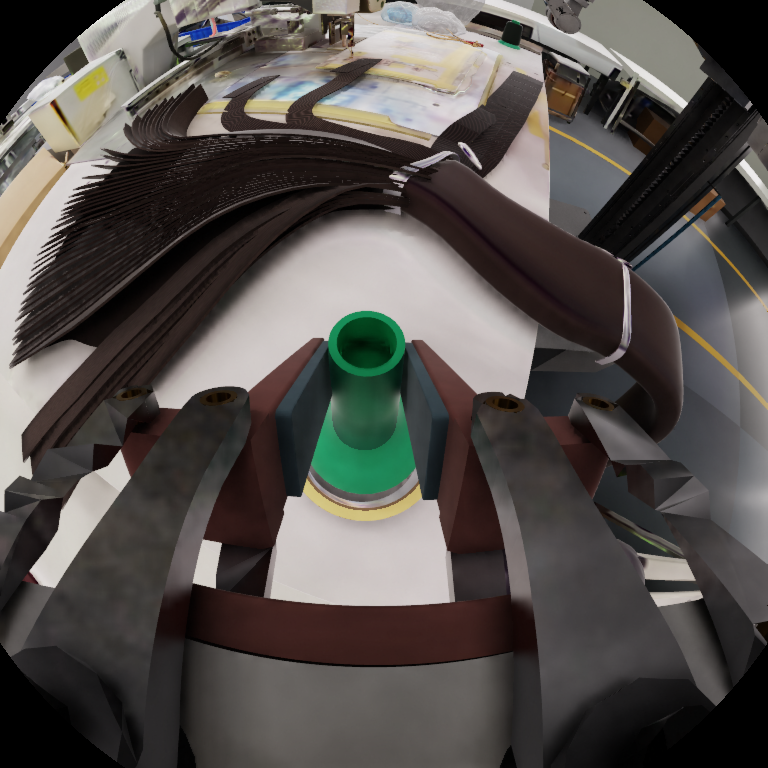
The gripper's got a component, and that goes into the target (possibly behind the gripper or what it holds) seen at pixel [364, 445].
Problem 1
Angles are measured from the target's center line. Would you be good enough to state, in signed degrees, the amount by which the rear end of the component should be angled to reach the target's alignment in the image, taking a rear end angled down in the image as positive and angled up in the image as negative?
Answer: +10°
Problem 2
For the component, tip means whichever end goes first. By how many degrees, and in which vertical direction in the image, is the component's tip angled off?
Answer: 10° down
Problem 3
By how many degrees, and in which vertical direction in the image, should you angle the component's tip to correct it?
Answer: 10° up
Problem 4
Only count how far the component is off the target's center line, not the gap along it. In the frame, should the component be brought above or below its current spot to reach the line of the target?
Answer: Below
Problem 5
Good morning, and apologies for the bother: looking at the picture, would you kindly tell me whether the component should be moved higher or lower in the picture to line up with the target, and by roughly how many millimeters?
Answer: Lower, by 6.5 mm
